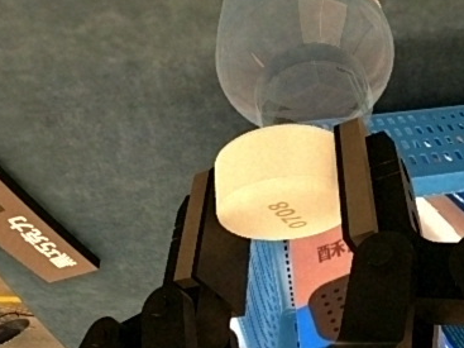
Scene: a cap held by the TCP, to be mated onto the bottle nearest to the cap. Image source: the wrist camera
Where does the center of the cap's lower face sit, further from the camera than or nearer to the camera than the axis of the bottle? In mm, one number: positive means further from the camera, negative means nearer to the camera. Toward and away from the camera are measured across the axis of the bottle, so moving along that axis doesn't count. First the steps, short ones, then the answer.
Leading end at (281, 159), bottle at (318, 128)
Gap along the axis ≈ 7.4 mm
Pushed straight on, it lands at (280, 141)
Its miss has a component of 7.4 px further from the camera
Scale that way ≈ 2.69 px/mm
Offset = 7.4 / 2.69 = 2.8 mm
Final answer: 2.8

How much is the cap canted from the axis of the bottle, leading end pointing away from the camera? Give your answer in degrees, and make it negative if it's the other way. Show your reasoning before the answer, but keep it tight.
If it were straight, the cap would be seen about 44° from end-on
It's seen about 60° from end-on
Its tail end leans 60 - 44 = 16° further from the camera, so its leading end points nearer to the camera
Final answer: -16

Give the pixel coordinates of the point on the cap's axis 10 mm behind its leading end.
(285, 193)

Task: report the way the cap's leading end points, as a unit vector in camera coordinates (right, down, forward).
[-0.12, -0.81, 0.58]

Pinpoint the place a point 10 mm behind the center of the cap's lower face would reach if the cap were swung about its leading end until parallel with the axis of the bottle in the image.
(284, 187)
